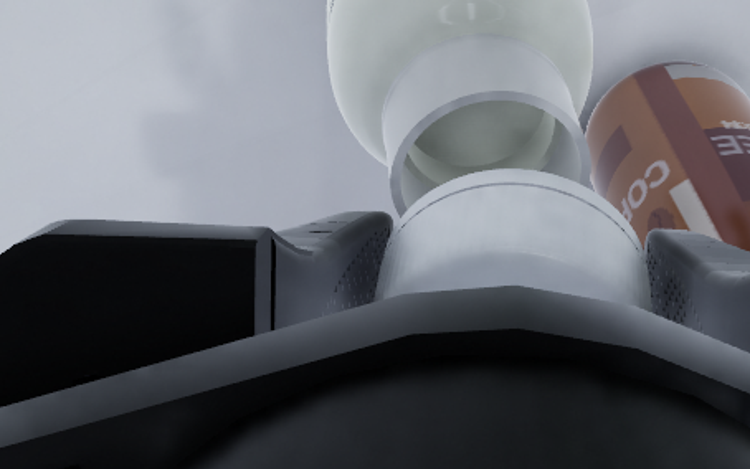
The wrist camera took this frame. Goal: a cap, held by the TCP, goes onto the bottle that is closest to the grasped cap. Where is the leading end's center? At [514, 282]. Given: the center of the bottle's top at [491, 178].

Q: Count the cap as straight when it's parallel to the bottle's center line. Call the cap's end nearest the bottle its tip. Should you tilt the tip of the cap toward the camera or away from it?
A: toward
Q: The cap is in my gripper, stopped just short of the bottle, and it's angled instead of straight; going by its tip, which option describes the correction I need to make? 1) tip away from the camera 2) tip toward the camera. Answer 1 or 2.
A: 2
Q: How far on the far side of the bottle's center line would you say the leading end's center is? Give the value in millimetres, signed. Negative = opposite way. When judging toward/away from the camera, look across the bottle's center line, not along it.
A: +2.6
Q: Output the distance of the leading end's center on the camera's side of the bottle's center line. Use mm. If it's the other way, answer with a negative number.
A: -2.6
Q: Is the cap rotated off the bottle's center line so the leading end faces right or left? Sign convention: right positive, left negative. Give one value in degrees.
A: +10
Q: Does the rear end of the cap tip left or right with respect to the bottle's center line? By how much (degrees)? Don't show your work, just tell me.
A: 10 degrees left
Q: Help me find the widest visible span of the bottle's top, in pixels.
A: 203
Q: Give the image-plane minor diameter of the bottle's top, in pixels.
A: 164
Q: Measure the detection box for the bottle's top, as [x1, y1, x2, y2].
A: [389, 89, 591, 257]
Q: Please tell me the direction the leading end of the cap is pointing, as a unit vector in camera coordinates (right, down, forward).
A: [0.06, -0.46, 0.89]
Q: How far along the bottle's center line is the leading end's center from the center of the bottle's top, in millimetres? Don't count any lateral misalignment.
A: 22.7 mm
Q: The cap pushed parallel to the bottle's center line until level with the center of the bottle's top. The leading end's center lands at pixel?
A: [492, 191]
